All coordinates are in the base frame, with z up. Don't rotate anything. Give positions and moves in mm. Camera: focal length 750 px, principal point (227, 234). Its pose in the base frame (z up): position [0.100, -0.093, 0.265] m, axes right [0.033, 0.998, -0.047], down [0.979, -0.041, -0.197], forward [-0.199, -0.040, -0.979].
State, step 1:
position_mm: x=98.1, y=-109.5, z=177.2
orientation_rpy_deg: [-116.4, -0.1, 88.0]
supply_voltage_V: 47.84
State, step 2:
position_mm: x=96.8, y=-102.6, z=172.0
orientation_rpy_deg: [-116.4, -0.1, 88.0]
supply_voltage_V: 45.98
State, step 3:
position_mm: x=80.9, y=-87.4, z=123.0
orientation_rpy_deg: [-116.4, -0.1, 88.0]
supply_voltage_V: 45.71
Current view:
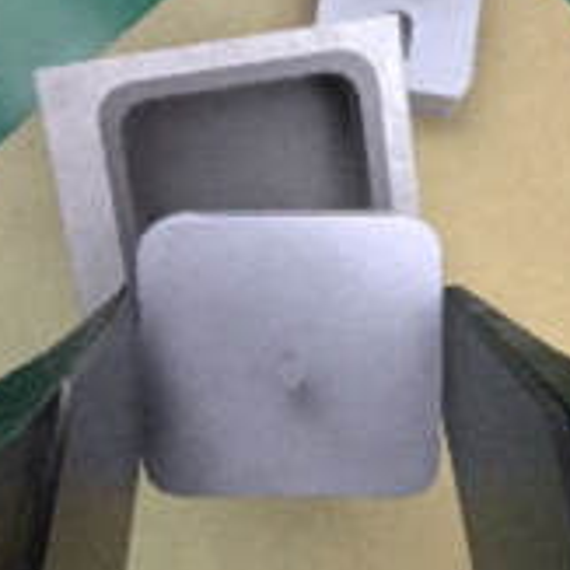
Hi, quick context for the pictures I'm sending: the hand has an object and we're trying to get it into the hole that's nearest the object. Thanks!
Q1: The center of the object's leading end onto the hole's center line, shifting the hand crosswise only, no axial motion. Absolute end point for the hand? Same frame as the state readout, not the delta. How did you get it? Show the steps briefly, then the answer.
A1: Now at x=80.9, y=-87.4, z=123.0
Move by x=-23.6, y=-5.2, z=9.7
x: 80.9 - 23.6 = 57.3
y: -87.4 - 5.2 = -92.6
z: 123.0 + 9.7 = 132.7
Final answer: x=57.3, y=-92.6, z=132.7

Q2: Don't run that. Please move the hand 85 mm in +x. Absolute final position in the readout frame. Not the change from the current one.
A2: x=165.9, y=-87.4, z=123.0

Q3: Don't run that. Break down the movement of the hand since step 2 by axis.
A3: x=-15.9, y=15.2, z=-49.0

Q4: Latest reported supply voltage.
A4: 45.71 V
